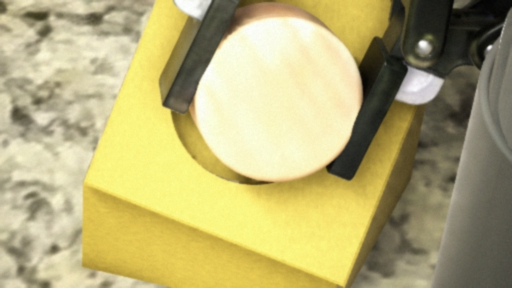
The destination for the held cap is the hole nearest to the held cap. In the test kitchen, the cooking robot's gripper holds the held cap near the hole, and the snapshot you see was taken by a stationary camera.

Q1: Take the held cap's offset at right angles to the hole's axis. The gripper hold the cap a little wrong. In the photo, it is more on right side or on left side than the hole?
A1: Right side

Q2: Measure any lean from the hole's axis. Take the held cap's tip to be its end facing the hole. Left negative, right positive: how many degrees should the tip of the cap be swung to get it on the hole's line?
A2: 4°

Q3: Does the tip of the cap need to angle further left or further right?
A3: Further right

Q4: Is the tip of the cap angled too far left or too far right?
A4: Too far left

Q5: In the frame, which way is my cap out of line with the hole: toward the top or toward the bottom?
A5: top

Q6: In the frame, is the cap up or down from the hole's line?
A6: It's up from the line in the frame.

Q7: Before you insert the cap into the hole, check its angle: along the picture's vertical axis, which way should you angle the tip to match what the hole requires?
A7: Down

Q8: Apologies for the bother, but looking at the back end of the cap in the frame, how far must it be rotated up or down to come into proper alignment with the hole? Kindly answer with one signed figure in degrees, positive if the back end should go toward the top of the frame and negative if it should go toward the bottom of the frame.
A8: +12°
